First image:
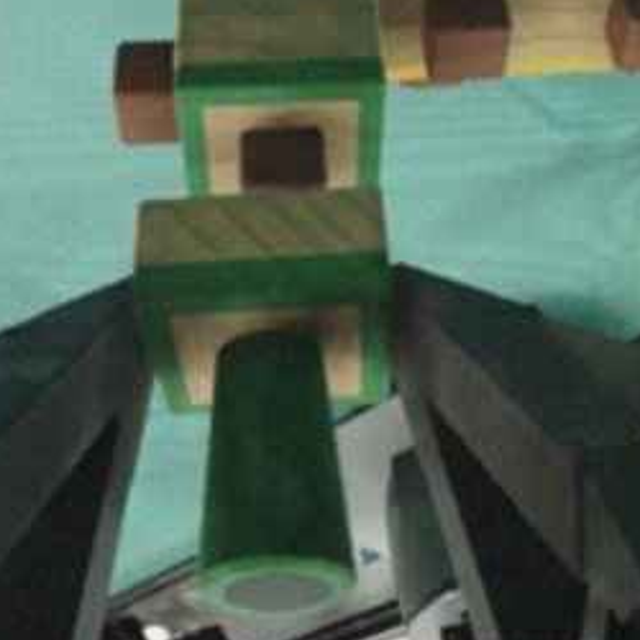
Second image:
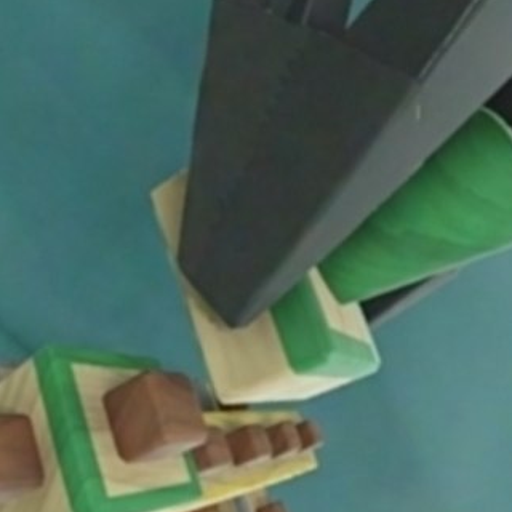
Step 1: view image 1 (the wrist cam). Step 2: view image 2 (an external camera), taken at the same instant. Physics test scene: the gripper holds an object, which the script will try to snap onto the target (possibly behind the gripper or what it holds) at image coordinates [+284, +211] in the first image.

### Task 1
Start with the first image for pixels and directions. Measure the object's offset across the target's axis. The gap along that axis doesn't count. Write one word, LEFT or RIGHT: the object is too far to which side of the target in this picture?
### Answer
LEFT

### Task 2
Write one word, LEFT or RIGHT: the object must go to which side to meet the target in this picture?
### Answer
RIGHT

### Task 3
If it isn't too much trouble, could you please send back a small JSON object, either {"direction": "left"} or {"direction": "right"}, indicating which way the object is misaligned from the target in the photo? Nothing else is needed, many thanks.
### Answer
{"direction": "left"}

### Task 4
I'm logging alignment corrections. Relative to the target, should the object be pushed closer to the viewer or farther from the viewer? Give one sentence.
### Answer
It should be pushed farther from the viewer.

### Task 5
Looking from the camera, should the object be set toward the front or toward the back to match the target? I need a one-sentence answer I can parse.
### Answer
It should be set toward the back.

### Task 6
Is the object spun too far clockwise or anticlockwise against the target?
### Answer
anticlockwise

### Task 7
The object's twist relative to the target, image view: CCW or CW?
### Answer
CCW

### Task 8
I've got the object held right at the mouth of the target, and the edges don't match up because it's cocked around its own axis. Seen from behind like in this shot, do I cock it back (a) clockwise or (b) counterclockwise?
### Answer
a

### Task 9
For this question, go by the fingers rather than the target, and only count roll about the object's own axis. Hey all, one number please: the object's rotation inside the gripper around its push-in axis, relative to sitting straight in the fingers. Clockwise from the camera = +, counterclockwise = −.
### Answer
-2°

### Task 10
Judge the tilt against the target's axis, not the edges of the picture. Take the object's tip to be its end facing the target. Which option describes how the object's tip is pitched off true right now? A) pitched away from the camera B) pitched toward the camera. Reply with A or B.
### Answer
B

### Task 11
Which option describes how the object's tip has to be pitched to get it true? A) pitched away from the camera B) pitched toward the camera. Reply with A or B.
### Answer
A
